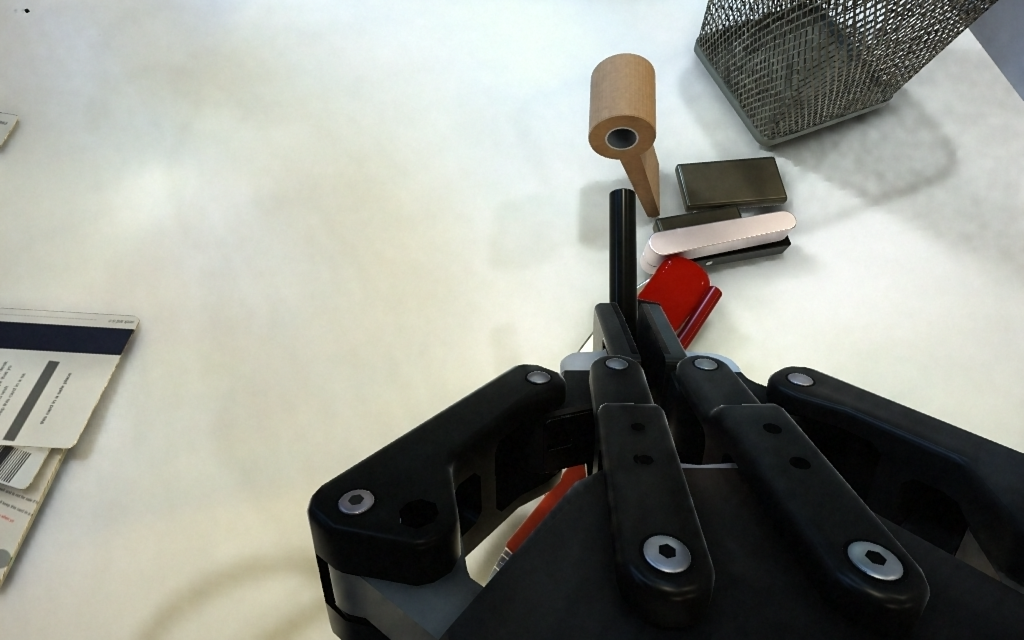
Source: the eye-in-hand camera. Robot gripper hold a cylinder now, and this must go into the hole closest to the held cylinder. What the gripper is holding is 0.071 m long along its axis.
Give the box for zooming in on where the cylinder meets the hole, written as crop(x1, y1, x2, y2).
crop(480, 30, 780, 330)
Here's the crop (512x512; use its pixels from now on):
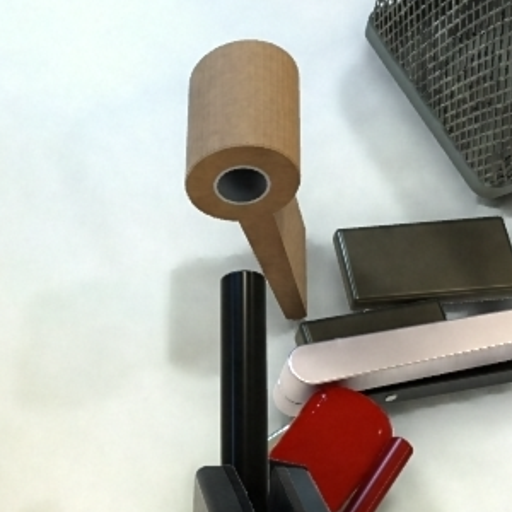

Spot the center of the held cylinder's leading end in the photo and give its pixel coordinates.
(242,278)

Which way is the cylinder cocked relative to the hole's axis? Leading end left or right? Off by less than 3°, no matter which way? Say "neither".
neither

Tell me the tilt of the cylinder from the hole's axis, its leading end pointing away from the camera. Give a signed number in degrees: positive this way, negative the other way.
-12

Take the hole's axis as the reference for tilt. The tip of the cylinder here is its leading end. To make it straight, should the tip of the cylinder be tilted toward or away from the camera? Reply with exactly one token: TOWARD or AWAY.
AWAY

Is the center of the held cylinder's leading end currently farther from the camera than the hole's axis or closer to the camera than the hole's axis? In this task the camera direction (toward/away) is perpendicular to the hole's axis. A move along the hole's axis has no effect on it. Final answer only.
Closer

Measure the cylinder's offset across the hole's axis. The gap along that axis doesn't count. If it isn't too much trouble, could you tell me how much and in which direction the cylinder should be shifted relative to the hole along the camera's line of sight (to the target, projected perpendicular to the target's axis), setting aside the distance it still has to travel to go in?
6 mm away from the camera

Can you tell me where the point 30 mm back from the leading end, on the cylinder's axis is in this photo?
(244,431)

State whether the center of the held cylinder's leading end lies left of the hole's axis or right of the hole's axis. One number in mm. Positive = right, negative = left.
0

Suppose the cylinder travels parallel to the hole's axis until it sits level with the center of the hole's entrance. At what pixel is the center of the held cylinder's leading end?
(244,163)

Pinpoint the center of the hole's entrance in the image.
(242,185)
